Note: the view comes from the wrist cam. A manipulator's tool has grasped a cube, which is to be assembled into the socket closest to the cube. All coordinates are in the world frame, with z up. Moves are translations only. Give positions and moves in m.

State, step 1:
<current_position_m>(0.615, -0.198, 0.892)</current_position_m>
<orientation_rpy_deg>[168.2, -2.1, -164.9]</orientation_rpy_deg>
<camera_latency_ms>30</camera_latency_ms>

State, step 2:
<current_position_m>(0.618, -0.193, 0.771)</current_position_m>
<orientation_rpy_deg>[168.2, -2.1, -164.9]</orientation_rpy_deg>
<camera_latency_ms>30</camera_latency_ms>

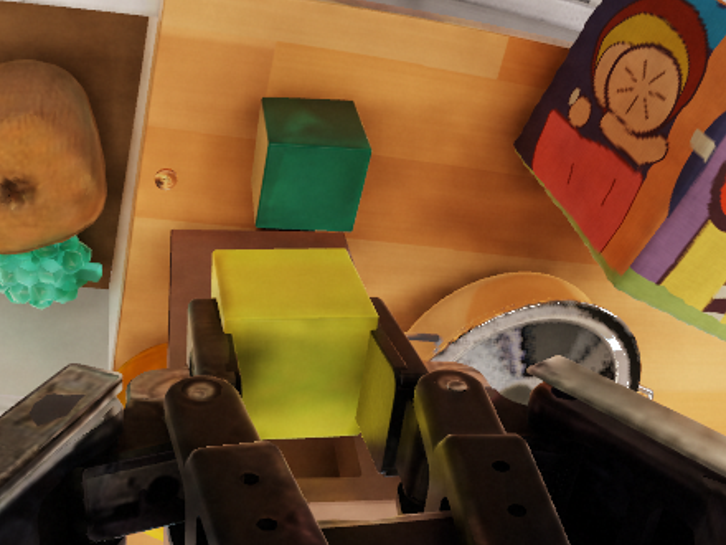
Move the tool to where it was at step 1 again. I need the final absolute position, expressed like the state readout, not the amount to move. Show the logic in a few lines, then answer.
Now at (0.618, -0.193, 0.771)
Move by (-0.003, -0.005, 0.121)
x: 0.618 - 0.003 = 0.615
y: -0.193 - 0.005 = -0.198
z: 0.771 + 0.121 = 0.892
Final answer: (0.615, -0.198, 0.892)
